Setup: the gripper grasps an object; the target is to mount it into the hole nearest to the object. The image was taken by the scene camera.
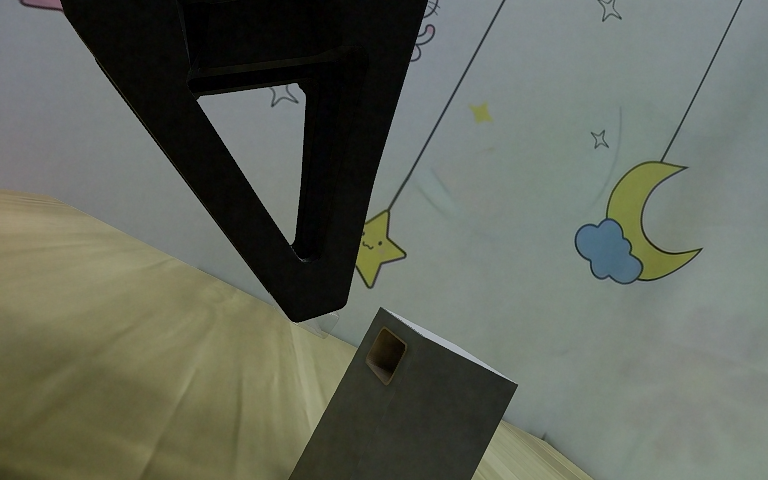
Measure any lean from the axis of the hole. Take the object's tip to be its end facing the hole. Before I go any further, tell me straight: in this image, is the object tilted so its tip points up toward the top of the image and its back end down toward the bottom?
No
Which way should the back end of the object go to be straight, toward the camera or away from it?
Away from the camera, by 7.3°.
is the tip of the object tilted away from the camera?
yes
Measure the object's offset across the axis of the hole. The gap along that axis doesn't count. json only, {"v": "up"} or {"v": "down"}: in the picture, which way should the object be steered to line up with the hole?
{"v": "down"}
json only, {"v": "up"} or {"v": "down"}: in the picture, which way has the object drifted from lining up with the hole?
{"v": "up"}
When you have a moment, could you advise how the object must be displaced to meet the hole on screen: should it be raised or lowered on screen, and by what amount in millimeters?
Lowered, 2 mm
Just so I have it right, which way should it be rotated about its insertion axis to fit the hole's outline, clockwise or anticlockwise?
Anticlockwise
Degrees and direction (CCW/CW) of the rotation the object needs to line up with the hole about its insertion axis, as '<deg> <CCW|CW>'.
7.8 CCW
